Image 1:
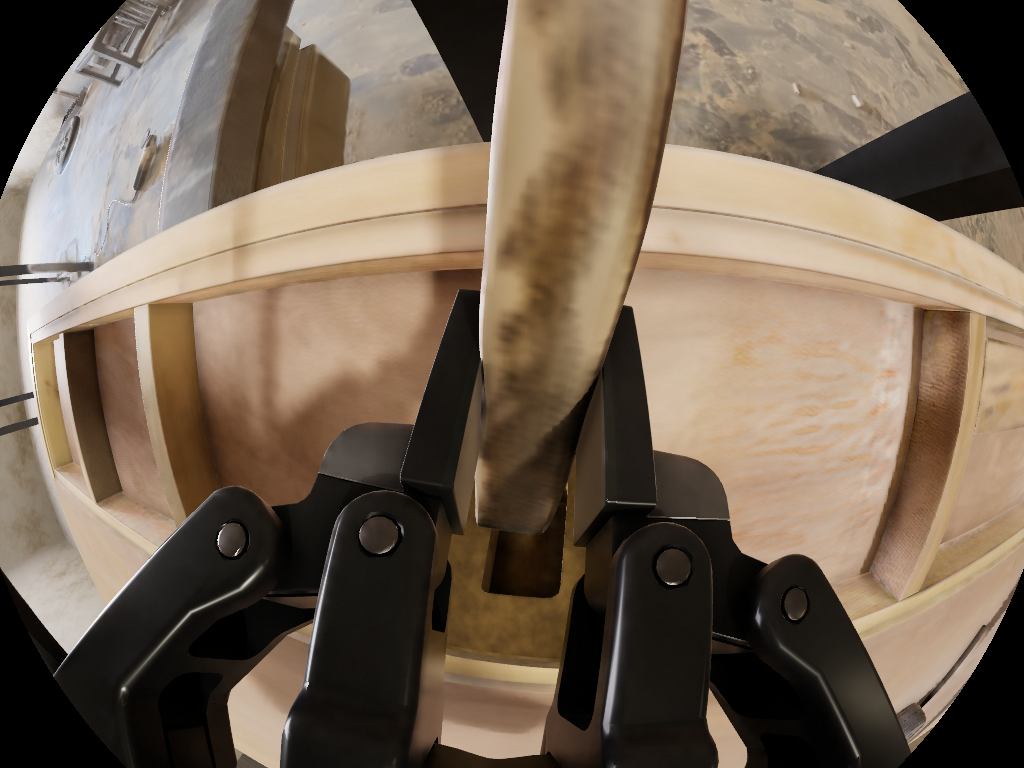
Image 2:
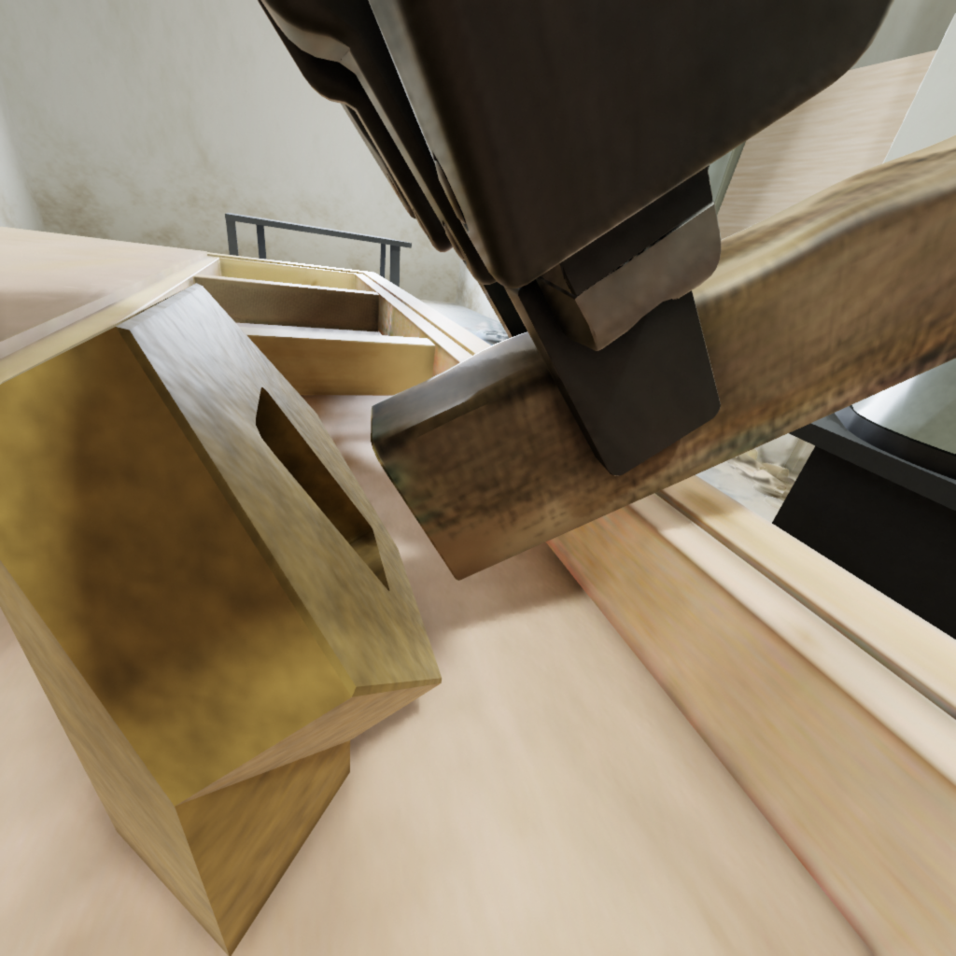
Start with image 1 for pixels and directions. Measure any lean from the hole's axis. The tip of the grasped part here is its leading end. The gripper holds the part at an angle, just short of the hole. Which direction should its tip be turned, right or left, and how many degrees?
Right, 9 degrees

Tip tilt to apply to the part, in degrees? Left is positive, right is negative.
-9°

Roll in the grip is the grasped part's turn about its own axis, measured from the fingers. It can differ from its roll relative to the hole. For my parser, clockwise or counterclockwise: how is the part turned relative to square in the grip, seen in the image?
clockwise

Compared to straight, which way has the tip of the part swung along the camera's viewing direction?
Away from the camera

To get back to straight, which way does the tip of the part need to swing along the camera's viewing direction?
Toward the camera

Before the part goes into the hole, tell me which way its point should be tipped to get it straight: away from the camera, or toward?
Toward

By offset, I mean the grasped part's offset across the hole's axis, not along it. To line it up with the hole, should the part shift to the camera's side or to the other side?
the camera's side
